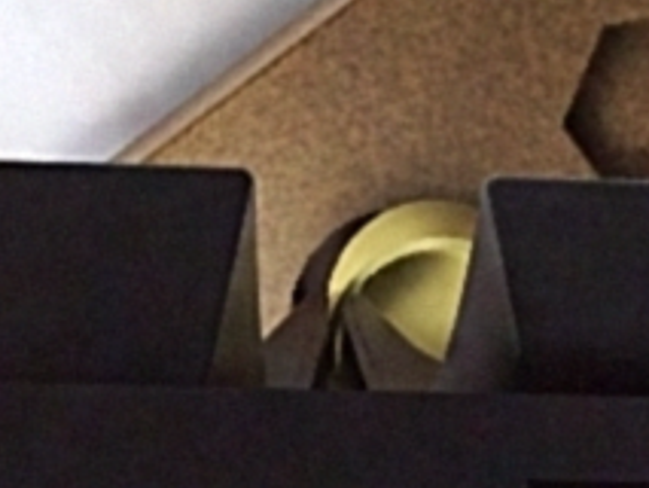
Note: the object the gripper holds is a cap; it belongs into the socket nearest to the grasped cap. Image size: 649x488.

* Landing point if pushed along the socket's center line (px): (432, 297)
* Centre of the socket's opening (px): (400, 318)
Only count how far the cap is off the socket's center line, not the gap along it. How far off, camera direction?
2.5 mm too close to the camera.
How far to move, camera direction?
2.5 mm away from the camera.
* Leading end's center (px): (432, 302)
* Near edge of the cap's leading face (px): (423, 197)
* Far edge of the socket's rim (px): (410, 426)
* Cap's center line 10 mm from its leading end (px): (437, 340)
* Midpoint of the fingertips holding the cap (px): (332, 320)
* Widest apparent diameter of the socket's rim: 222 px
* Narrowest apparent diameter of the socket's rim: 215 px
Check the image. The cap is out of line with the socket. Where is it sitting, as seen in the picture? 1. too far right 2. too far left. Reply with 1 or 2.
1
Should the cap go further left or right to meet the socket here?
left
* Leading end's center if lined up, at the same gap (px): (400, 323)
